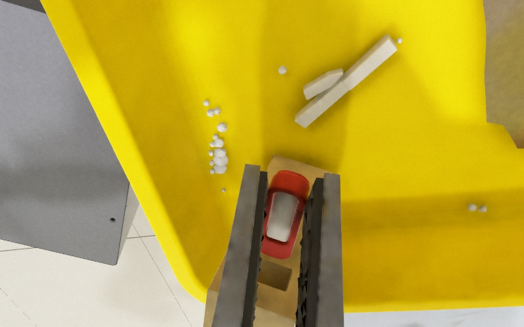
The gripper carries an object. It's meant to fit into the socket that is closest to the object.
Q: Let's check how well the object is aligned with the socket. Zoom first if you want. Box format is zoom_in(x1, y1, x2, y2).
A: zoom_in(160, 100, 380, 320)
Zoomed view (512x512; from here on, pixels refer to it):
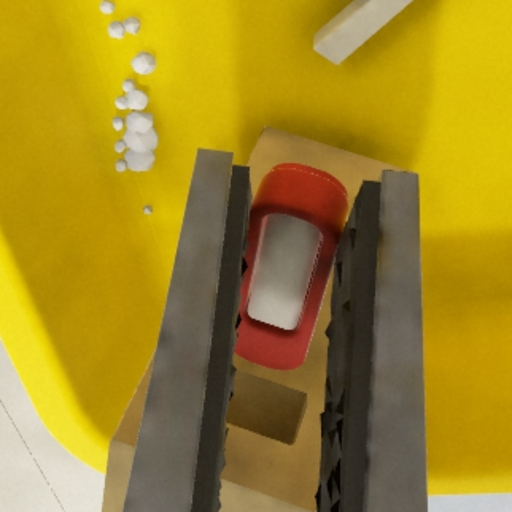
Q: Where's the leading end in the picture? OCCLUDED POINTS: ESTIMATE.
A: x=266, y=346
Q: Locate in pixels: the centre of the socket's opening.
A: x=256, y=403
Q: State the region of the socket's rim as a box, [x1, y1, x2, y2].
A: [199, 363, 310, 446]
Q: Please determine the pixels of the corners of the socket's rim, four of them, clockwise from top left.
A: x=220, y=363, x=310, y=394, x=293, y=446, x=199, y=413
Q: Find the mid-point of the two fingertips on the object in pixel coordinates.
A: x=297, y=210
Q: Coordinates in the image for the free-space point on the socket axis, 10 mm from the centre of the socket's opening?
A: x=266, y=363
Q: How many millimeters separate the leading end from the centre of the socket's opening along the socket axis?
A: 11.8 mm
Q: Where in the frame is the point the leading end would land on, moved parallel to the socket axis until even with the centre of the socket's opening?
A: x=254, y=393
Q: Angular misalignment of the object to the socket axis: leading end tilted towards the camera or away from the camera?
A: Away
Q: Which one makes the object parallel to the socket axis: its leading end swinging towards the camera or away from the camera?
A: Towards
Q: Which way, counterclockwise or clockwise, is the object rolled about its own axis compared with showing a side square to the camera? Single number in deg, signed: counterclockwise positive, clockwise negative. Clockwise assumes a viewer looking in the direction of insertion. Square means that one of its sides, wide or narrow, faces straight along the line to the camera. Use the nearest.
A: -4
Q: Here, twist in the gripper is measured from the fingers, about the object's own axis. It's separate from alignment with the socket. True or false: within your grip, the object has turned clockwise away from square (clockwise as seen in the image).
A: True
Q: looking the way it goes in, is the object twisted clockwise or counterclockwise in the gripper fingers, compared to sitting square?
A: clockwise
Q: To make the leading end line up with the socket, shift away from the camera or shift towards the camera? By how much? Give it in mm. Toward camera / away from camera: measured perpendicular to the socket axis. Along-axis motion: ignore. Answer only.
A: Towards, 1.8 mm
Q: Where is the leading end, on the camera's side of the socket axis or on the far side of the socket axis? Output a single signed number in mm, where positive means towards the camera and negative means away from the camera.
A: -1.8
